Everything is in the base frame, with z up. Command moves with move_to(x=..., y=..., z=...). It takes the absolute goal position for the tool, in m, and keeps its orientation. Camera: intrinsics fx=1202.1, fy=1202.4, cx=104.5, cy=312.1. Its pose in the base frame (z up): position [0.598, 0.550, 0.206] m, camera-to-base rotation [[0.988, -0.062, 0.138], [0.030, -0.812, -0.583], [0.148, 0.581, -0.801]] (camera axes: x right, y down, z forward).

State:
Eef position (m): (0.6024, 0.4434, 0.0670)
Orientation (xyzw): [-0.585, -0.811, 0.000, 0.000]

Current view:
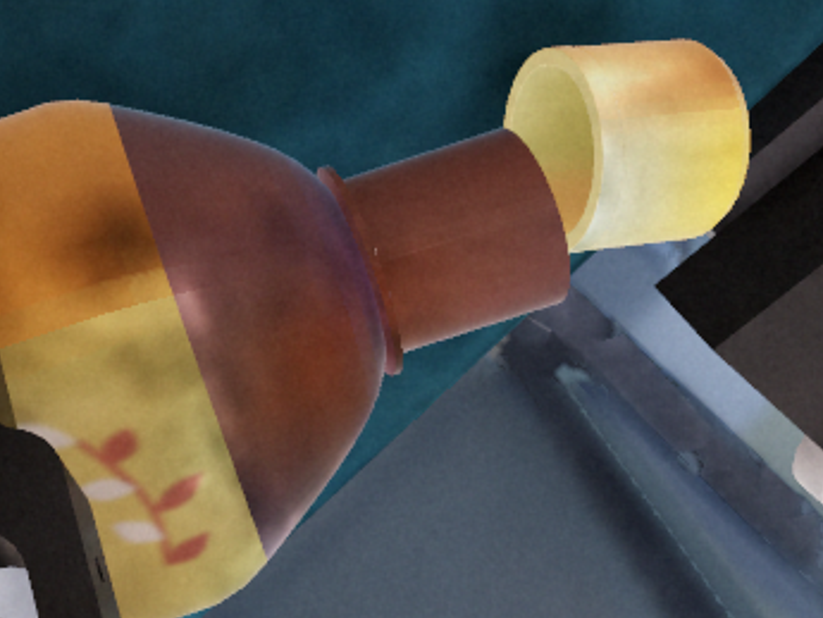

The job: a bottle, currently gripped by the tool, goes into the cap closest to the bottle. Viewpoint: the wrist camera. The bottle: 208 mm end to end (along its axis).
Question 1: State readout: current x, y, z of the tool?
(0.6024, 0.4434, 0.0670)
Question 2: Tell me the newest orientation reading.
[-0.585, -0.811, 0.000, 0.000]
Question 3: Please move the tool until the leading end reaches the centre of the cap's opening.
move_to(x=0.6156, y=0.4414, z=0.0464)
